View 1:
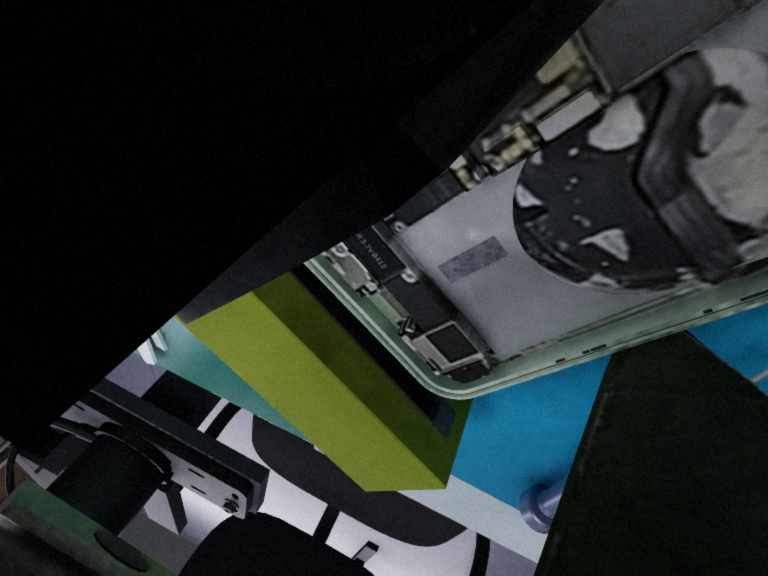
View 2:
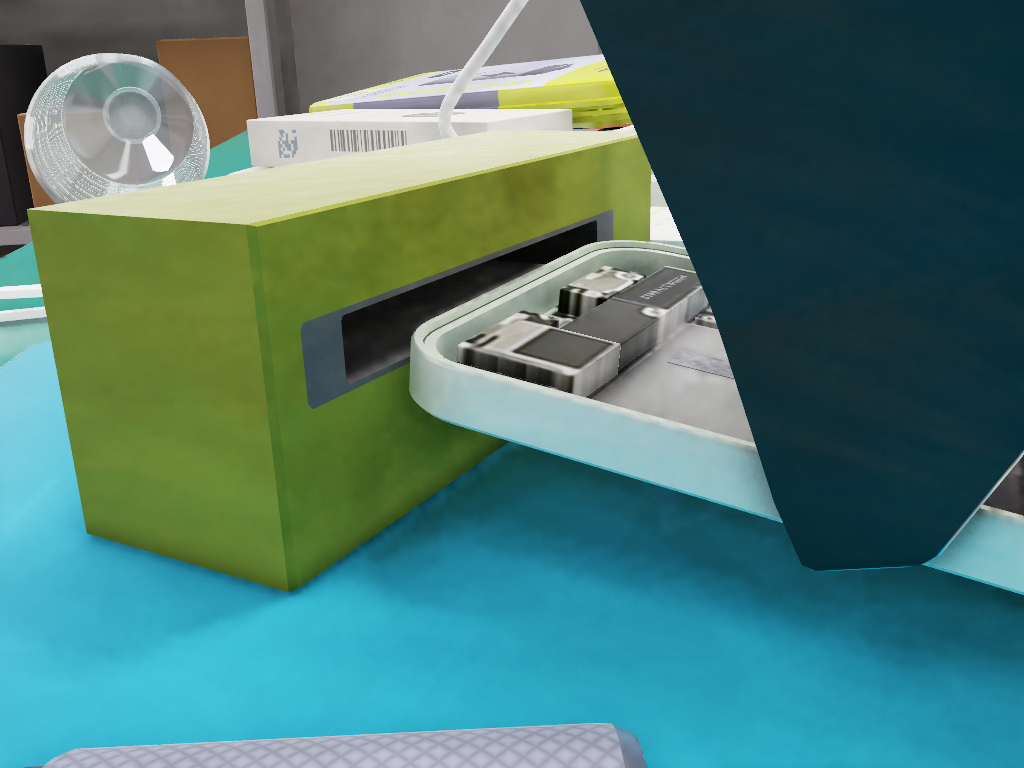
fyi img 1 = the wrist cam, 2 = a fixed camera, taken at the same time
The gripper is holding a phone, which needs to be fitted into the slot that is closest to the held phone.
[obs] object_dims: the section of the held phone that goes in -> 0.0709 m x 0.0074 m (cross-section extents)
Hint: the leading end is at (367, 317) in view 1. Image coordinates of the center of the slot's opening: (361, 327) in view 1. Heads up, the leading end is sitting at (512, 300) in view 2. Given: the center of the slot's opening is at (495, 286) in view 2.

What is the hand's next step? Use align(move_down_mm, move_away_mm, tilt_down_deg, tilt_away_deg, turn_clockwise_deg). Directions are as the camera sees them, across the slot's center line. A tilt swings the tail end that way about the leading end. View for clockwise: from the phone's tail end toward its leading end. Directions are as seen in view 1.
align(1.9, -1.4, 4, -6, 1)
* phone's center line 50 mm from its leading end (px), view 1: (530, 231)
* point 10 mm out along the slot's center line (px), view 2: (556, 292)
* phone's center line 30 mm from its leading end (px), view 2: (705, 346)
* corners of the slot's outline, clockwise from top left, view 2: (340, 316), (597, 219), (597, 267), (346, 385)
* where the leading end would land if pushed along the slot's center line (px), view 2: (499, 299)
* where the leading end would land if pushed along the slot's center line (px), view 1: (361, 320)
